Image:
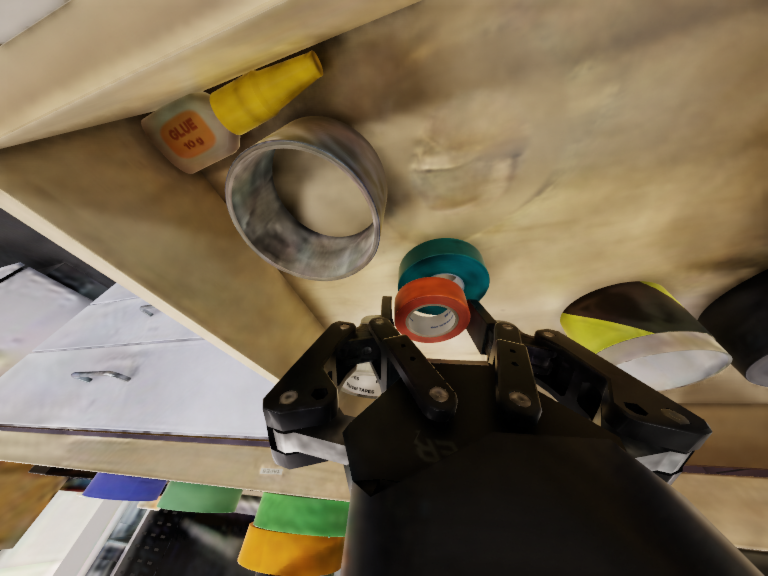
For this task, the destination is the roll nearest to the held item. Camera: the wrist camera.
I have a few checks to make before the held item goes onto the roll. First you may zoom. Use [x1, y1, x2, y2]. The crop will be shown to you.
[350, 180, 540, 370]
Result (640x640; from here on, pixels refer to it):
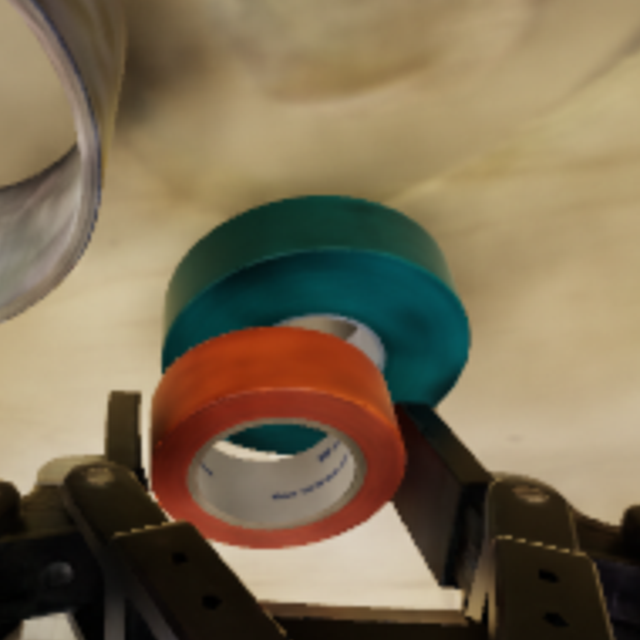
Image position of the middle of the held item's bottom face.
(266, 412)
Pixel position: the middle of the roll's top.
(311, 367)
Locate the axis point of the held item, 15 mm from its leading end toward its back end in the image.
(273, 463)
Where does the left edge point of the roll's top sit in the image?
(162, 382)
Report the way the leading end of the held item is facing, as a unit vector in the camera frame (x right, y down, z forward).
[0.05, -0.67, 0.74]
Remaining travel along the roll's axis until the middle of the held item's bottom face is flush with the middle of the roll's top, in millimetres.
16.8 mm
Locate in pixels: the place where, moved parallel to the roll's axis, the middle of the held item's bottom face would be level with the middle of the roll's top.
(262, 359)
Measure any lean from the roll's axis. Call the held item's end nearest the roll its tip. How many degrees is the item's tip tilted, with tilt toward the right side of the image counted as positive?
-3°
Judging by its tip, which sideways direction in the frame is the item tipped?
Left
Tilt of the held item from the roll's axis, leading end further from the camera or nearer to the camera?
further
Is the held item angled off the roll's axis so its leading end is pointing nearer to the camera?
no
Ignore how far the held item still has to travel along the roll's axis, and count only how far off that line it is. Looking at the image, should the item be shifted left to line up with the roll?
No
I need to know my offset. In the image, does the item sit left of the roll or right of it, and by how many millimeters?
Left of it, 11.3 mm
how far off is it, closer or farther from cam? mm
closer, 4.8 mm
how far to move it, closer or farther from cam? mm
farther, 4.8 mm
